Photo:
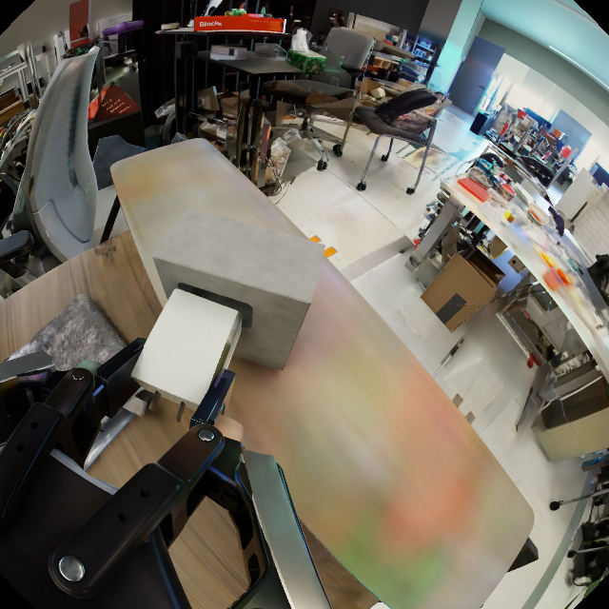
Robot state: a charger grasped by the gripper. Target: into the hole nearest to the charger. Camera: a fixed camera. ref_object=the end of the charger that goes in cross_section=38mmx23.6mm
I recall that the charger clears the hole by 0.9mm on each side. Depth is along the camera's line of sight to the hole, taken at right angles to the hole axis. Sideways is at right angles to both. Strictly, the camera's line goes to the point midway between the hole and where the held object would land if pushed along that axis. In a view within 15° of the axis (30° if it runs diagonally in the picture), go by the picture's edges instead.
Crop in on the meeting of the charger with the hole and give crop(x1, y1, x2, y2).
crop(120, 240, 330, 450)
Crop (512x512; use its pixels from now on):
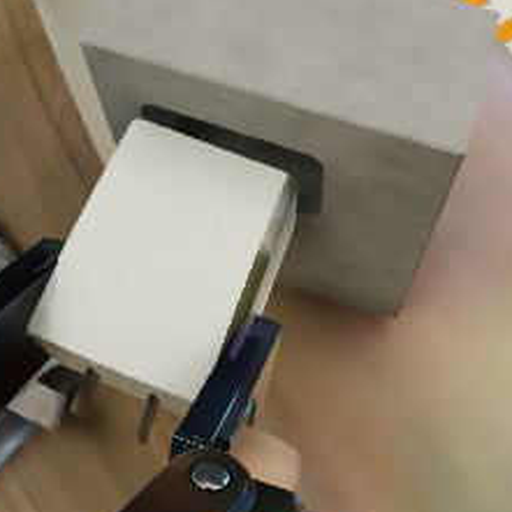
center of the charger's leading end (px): [215, 172]
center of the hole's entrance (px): [231, 162]
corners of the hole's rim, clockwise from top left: [136, 99], [325, 158], [320, 219], [156, 166]
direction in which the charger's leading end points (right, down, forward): [0.22, -0.79, 0.57]
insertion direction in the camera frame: [0.21, -0.80, 0.56]
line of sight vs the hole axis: 63°
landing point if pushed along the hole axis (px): [217, 167]
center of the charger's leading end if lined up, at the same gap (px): [229, 168]
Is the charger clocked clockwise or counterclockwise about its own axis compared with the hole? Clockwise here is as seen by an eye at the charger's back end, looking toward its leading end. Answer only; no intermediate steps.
clockwise
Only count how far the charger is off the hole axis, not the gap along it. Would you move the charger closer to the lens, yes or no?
Yes
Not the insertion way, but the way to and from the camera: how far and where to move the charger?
4.8 mm closer to the camera
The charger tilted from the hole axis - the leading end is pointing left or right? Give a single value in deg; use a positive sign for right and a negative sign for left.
1
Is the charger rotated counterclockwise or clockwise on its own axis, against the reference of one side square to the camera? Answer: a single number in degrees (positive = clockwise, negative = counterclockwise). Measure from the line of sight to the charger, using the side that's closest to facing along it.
-16
